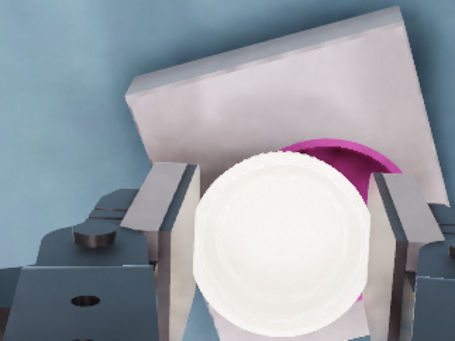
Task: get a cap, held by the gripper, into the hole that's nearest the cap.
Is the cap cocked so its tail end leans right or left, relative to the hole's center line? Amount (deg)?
2° right

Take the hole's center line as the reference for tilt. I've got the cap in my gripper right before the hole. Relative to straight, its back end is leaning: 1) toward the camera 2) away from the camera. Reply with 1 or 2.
1

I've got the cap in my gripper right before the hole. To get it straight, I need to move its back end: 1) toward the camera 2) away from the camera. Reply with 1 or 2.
2

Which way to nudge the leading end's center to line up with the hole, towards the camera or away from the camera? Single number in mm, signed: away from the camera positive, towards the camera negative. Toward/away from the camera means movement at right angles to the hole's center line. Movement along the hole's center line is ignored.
1.7

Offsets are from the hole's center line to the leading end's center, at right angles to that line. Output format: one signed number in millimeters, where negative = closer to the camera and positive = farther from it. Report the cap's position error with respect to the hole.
-1.7
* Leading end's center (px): [282, 235]
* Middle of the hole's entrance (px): [326, 225]
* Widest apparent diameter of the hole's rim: 172 px
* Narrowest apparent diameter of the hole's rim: 152 px
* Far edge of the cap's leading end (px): [282, 319]
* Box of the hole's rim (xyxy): [240, 146, 412, 299]
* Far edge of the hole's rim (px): [324, 299]
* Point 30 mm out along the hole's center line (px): [329, 316]
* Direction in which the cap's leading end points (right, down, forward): [-0.08, -0.12, 0.99]
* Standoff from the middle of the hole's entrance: 7.2 mm
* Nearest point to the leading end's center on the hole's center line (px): [327, 245]
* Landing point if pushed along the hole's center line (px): [283, 216]
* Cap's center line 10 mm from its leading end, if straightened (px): [280, 264]
